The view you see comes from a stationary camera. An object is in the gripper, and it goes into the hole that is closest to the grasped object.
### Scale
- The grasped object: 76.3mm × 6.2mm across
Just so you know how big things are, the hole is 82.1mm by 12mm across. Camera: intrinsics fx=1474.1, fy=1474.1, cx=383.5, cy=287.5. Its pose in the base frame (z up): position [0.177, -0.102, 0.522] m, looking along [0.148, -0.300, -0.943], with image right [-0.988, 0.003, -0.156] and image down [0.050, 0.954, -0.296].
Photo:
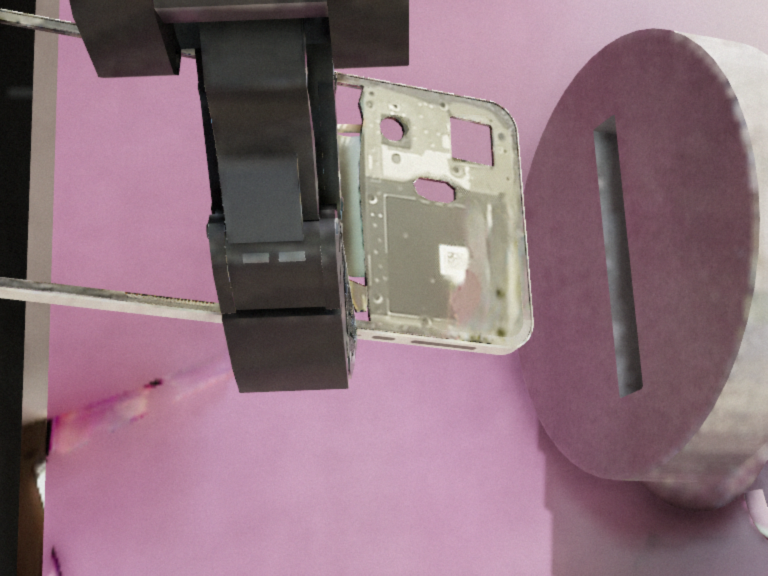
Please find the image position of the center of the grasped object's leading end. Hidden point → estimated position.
[521, 228]

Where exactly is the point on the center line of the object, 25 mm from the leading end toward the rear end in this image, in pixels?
[441, 215]

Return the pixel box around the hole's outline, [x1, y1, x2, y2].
[593, 113, 643, 398]

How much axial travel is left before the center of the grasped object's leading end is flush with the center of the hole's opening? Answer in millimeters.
27 mm

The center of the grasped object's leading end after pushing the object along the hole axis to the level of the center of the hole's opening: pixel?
[604, 237]

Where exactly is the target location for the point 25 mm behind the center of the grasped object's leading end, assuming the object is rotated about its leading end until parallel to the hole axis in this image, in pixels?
[441, 219]

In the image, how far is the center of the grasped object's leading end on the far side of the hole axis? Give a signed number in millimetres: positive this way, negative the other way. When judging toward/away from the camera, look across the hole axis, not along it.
8

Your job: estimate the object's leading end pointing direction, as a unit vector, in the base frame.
[-0.84, 0.00, -0.54]

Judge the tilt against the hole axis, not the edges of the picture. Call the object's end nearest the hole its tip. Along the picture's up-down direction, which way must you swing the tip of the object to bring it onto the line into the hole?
Upward

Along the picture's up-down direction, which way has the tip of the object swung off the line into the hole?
Downward

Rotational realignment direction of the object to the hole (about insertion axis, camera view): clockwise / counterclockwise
clockwise

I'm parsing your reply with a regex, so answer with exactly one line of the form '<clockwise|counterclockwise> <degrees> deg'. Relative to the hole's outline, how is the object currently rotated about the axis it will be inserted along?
counterclockwise 4 deg

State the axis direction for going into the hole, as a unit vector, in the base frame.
[-0.85, -0.04, -0.53]

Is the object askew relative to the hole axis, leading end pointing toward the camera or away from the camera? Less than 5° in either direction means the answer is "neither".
neither

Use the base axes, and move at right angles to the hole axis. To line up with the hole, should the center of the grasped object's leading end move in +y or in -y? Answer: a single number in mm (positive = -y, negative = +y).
-7

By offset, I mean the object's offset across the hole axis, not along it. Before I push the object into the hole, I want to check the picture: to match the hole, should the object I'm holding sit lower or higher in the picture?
lower

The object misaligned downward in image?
No

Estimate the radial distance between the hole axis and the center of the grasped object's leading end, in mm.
9
